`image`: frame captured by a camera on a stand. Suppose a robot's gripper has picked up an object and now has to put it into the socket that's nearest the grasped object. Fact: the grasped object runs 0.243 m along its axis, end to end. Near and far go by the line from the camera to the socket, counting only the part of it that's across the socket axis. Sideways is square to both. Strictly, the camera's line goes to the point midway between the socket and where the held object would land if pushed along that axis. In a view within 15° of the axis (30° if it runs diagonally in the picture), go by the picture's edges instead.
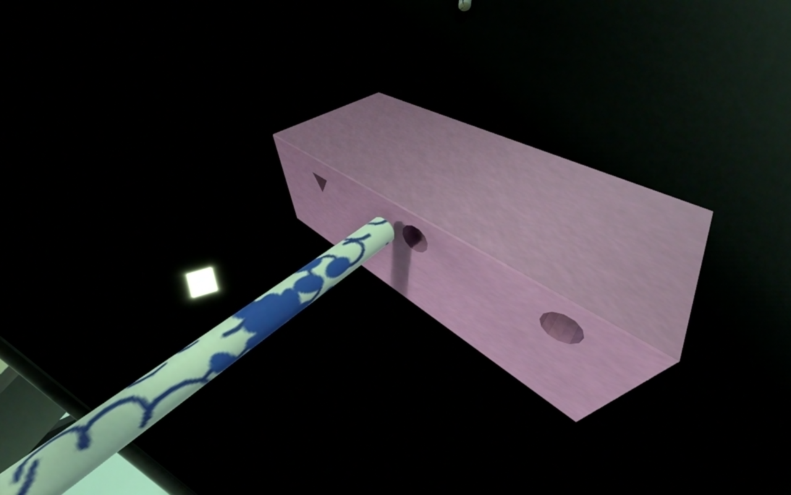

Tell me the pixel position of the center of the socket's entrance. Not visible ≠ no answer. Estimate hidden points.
(414, 239)
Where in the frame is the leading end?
(386, 227)
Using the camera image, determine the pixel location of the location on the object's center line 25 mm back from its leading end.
(304, 287)
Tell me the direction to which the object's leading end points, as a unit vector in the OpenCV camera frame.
[0.68, -0.53, 0.51]
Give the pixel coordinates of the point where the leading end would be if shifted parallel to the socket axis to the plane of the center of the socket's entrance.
(403, 214)
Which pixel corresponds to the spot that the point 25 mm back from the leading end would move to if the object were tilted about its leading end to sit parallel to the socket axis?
(306, 288)
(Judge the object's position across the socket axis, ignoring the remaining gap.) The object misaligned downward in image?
No
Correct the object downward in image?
Yes
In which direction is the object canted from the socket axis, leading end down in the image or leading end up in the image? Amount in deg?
1 degree down
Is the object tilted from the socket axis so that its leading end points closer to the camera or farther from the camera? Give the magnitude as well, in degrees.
1 degree closer
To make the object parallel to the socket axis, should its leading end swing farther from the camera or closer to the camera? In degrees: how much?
1 degree farther
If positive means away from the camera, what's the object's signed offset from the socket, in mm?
-2.8 mm
